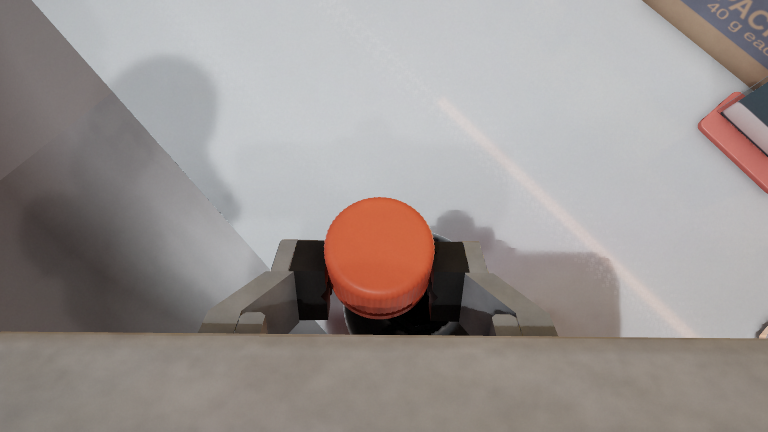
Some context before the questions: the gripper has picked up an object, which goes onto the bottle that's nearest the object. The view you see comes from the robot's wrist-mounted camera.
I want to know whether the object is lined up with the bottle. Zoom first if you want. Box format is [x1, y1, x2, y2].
[200, 150, 440, 390]
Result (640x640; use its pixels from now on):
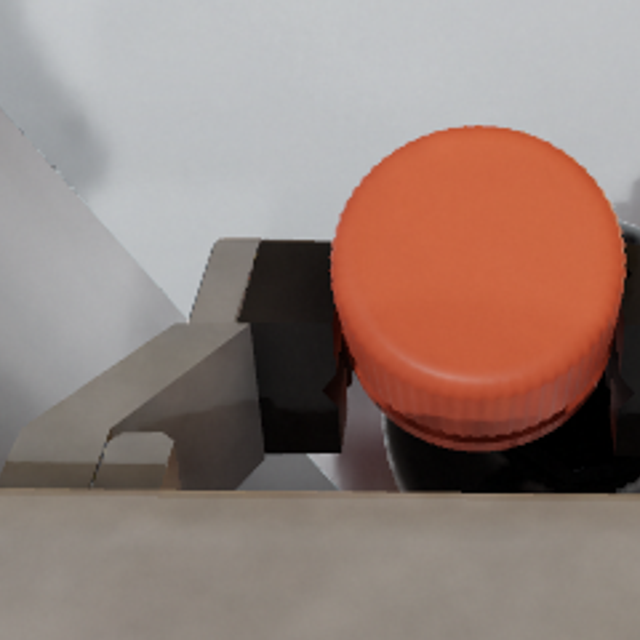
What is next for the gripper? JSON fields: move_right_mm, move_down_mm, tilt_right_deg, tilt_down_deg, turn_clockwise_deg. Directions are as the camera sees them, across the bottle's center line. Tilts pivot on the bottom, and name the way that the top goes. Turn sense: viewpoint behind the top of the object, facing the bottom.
{"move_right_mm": 13.1, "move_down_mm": 6.0, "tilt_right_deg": -1, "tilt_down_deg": 11, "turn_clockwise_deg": 0}
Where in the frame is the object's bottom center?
(479, 317)
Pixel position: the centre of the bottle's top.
(592, 376)
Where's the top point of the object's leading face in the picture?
(479, 194)
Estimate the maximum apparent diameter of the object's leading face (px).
269
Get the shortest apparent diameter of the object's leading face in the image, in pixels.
256
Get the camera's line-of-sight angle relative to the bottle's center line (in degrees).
5.2
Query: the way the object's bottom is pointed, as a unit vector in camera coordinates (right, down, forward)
[0.00, 0.41, 0.91]
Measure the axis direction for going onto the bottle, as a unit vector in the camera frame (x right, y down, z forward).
[0.02, 0.22, 0.97]
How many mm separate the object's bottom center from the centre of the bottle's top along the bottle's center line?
Hard to tell when looking along the axis: probably 2 to 19 mm. A look from the side would help.
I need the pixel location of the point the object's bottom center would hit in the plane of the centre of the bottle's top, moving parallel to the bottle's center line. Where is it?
(481, 325)
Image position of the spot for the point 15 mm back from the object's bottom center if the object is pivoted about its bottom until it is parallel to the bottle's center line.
(475, 301)
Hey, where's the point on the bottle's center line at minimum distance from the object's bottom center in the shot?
(596, 371)
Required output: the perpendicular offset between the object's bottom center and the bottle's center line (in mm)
14.4
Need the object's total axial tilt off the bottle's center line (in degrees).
11.3
